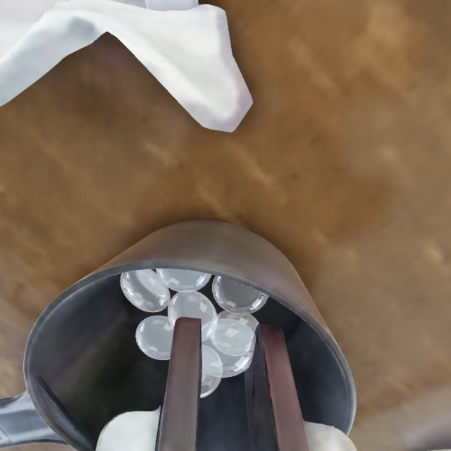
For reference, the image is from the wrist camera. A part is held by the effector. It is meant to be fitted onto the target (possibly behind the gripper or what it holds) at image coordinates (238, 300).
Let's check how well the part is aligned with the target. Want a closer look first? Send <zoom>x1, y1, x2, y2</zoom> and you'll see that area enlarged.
<zoom>140, 240, 280, 380</zoom>
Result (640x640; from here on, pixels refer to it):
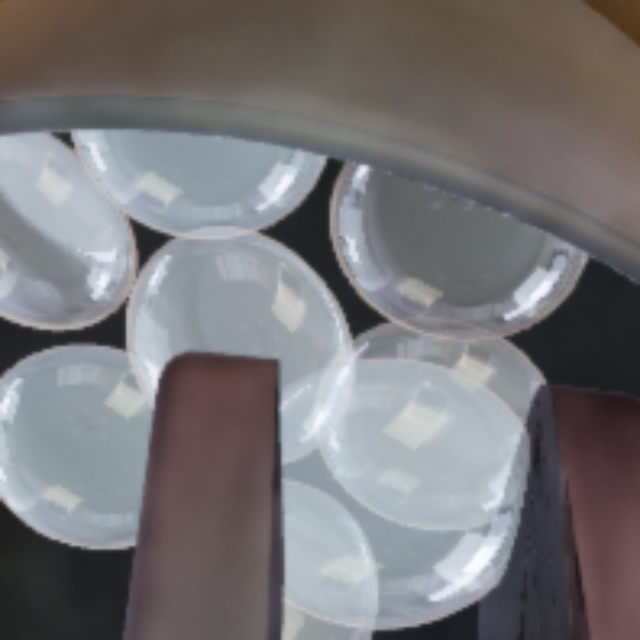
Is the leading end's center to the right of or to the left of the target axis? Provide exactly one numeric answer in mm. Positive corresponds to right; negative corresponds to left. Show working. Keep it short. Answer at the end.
Leading end at [381, 452], target at [451, 274]
Gap along the axis ≈ 17.3 mm
Pushed straight on, it lands at [415, 277]
Its miss has a component of 34.5 px left
Scale that way ≈ 14.21 px/mm
Offset = 34.5 / 14.21 = 2.4 mm
So: -2.4
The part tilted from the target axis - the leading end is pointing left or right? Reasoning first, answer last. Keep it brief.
Leading end at [381, 452]
10 mm back along its center line: [387, 579]
If it were straight, that would be at [357, 576]
The difference has a component of 30.3 px right
At about 17.46 px/mm, that's 30.3 / 17.46 = 1.7 mm
Its back end leans asin(1.7 / 10) = 10° that way, so its leading end points left
So: Left
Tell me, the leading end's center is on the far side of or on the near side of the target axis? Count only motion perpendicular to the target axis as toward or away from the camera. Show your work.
Leading end at [381, 452], target at [451, 274]
Gap along the axis ≈ 17.3 mm
Pushed straight on, it lands at [415, 277]
Its miss has a component of 9.9 px to the far side
Scale that way ≈ 11.24 px/mm
Offset = 9.9 / 11.24 = 0.9 mm
So: Far side
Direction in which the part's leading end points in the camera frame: [-0.04, -0.47, 0.88]
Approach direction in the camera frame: [0.13, -0.46, 0.88]
